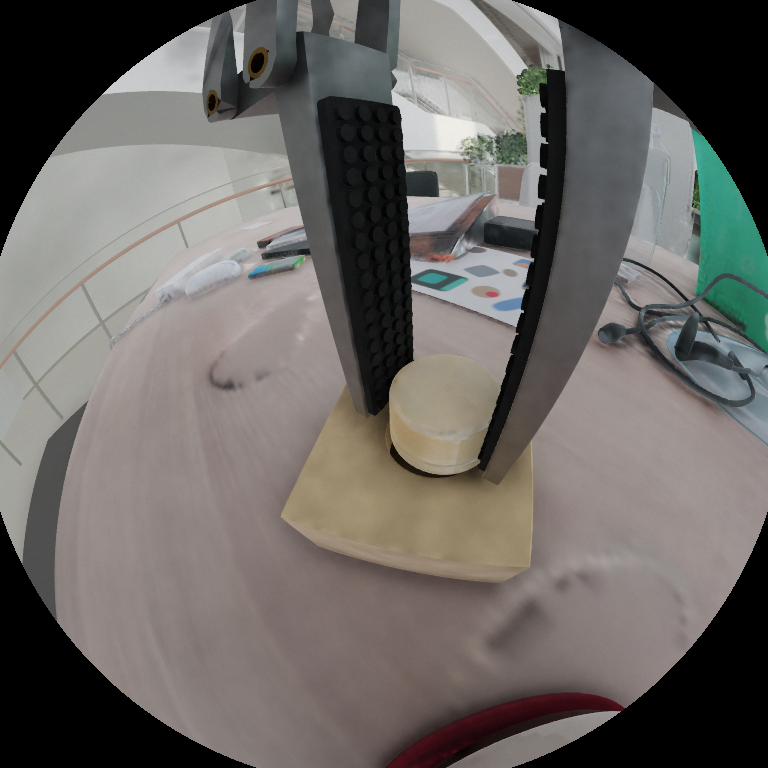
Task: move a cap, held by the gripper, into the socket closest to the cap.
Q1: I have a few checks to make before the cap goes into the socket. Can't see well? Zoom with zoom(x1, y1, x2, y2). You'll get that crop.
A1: zoom(300, 330, 510, 540)
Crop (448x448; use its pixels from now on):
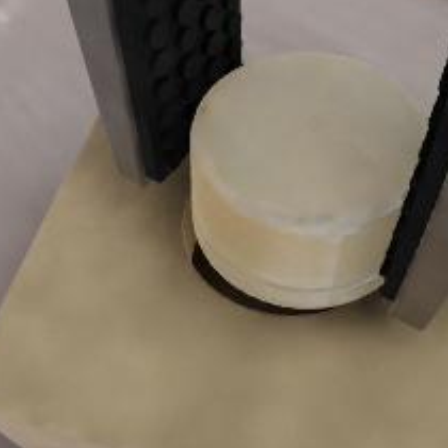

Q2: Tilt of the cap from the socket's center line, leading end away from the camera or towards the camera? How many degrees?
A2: 0 degrees

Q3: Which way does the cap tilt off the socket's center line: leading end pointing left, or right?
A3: left
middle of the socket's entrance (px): (293, 215)
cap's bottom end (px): (304, 212)
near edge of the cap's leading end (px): (302, 311)
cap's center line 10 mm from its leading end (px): (310, 163)
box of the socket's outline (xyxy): [182, 135, 403, 315]
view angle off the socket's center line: 37 degrees
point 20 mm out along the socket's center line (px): (291, 109)
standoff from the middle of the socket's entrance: 0.13 cm
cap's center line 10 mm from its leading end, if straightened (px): (304, 163)
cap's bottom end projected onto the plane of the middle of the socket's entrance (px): (304, 218)
